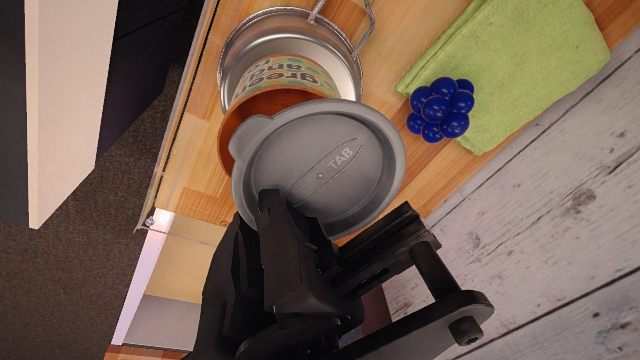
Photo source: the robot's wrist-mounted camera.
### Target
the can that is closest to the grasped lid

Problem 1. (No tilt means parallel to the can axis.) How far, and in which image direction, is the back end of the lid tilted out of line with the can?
7° to the right
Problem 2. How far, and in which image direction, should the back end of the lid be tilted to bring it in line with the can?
7° to the left
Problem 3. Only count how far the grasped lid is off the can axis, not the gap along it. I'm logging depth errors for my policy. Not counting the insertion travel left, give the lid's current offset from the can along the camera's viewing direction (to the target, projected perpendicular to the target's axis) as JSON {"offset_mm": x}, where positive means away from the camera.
{"offset_mm": -3}
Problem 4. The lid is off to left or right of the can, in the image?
Right
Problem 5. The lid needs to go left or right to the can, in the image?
Left
